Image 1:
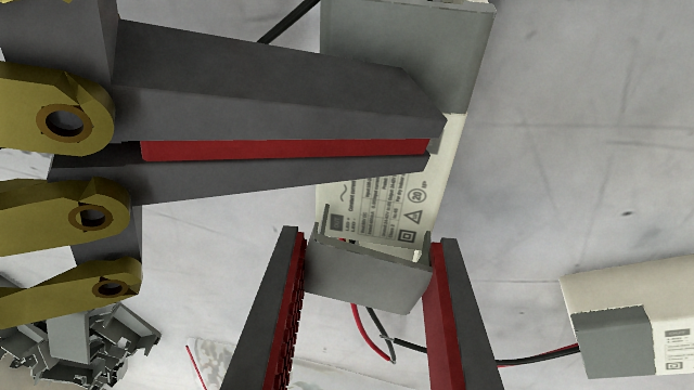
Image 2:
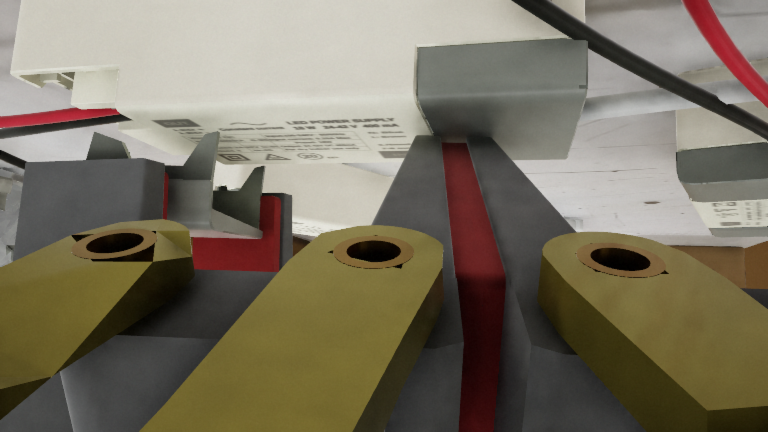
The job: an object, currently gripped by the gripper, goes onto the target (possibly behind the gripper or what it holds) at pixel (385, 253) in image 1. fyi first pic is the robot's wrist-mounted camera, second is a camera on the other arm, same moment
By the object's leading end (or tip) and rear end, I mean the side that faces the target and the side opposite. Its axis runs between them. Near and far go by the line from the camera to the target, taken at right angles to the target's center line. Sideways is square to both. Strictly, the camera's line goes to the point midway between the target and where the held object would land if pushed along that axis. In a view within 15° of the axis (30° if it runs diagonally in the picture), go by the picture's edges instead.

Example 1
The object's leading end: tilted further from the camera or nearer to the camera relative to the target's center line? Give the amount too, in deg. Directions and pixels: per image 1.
0 deg

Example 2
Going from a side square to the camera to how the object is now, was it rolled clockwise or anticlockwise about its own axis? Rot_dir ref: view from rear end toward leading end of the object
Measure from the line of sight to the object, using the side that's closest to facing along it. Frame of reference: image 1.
clockwise

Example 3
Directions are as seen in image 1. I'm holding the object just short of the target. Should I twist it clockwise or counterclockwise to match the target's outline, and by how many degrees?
Counterclockwise, 12 degrees.

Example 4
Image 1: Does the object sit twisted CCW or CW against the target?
It sits twisted 12° CW.

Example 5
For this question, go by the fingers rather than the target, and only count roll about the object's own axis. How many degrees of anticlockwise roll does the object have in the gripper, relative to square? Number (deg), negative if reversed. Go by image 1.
-13

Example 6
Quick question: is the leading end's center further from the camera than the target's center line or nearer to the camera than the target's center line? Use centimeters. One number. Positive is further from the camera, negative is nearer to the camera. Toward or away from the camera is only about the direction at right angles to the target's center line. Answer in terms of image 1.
-1.02

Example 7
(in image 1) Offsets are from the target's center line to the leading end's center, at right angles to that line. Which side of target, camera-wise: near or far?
Near.

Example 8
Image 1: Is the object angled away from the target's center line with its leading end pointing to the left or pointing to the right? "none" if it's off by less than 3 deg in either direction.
left

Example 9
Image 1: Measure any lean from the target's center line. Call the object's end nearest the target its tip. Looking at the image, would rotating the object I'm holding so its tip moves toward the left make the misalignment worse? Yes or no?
Yes
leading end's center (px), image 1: [368, 239]
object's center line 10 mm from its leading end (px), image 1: [367, 262]
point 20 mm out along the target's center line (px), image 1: [381, 300]
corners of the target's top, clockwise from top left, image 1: [359, 237], [417, 246], [410, 269], [356, 260]
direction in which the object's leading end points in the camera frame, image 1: [0.08, -0.65, 0.76]
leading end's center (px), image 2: [192, 150]
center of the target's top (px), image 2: [171, 143]
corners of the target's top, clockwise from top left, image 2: [115, 130], [169, 128], [220, 154], [172, 155]
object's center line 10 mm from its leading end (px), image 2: [189, 198]
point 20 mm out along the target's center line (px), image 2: [162, 233]
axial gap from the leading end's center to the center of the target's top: 0.36 cm
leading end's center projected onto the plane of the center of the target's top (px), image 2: [194, 132]
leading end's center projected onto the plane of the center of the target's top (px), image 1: [369, 231]

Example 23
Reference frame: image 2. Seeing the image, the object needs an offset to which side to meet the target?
The left

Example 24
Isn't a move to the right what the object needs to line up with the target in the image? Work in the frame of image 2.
No
